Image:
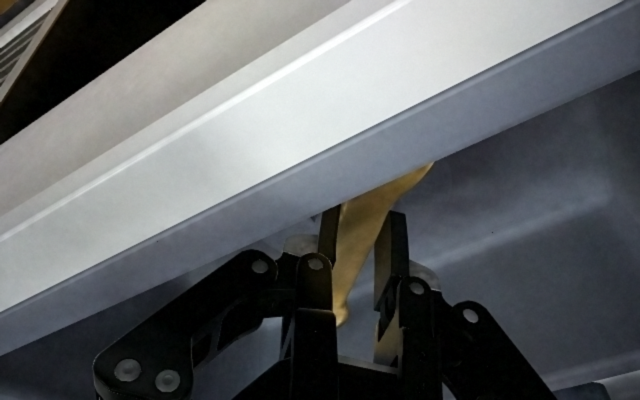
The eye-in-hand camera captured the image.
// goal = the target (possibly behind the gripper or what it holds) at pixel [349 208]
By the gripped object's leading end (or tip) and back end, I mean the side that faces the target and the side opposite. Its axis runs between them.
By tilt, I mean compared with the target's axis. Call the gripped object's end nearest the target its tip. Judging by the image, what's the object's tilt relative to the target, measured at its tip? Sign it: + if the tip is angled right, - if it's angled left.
-5°
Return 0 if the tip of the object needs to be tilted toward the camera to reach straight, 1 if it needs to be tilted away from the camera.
0
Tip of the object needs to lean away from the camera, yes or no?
No
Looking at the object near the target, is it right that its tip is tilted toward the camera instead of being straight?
No
